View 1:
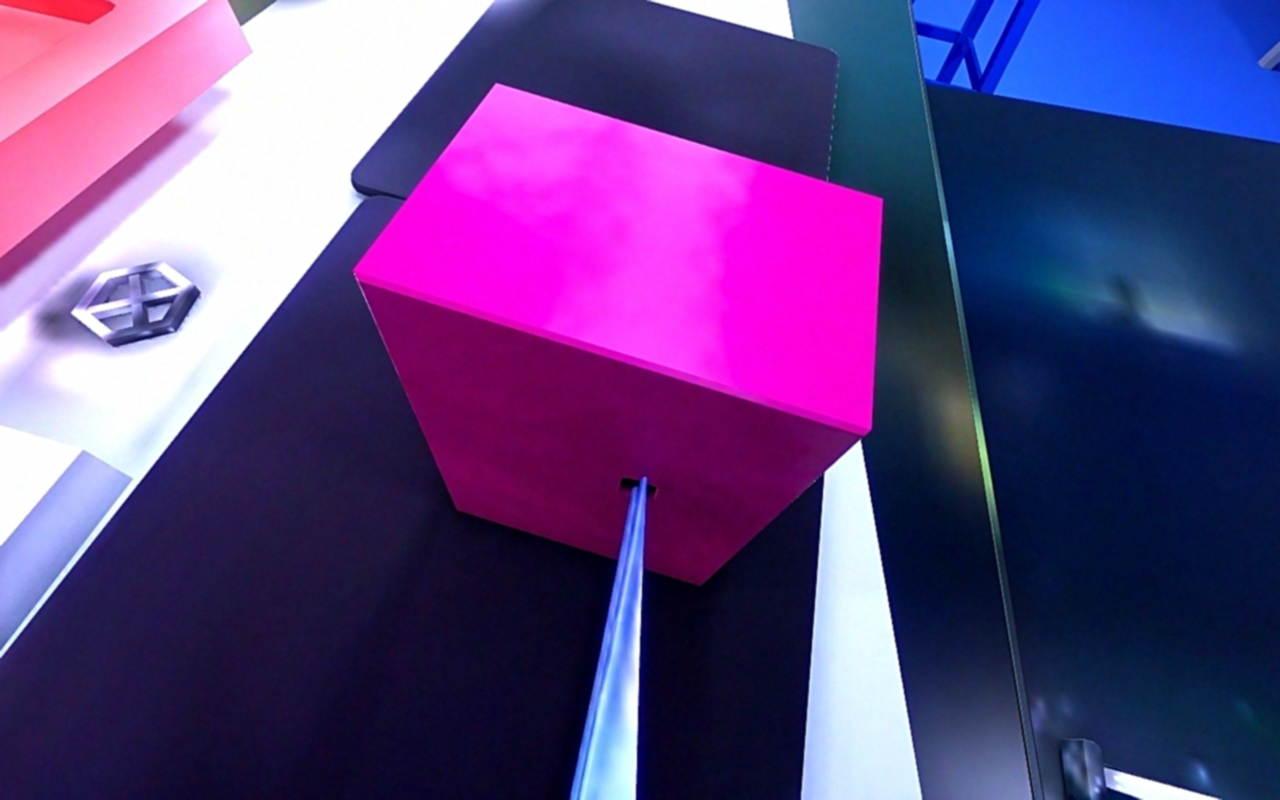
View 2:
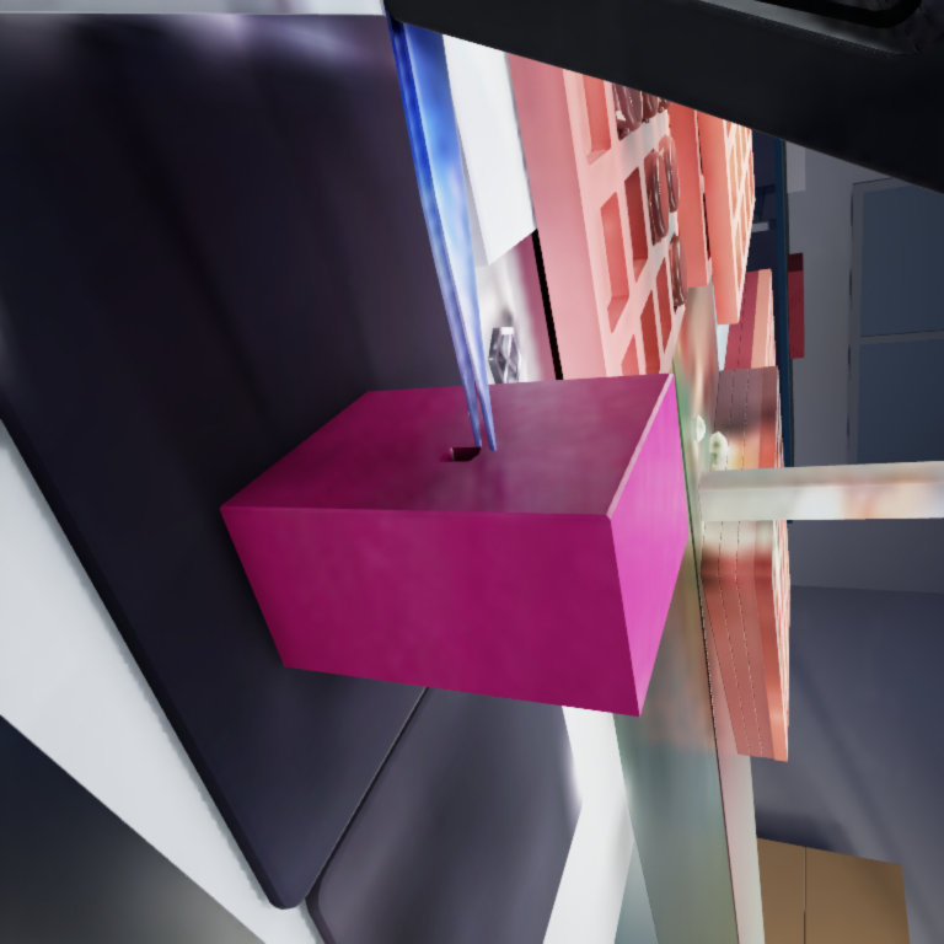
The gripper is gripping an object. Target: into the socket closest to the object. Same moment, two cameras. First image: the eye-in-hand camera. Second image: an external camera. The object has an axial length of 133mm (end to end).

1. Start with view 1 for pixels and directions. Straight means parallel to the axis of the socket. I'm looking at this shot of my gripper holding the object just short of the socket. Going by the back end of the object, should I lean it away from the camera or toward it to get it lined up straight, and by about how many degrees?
Away from the camera, 7°

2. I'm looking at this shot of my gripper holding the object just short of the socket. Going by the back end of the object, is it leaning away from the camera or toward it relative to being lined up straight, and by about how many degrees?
Toward the camera, 7°

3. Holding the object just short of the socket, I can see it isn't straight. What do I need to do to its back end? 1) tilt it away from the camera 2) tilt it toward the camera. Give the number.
1

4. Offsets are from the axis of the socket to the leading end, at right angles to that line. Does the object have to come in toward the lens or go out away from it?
out

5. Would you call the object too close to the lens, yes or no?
Yes

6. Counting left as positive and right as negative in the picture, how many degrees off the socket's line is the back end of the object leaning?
-8°

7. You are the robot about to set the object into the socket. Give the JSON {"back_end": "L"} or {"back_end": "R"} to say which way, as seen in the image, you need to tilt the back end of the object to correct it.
{"back_end": "L"}

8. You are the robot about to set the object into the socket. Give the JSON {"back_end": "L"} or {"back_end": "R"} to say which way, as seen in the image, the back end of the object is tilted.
{"back_end": "R"}
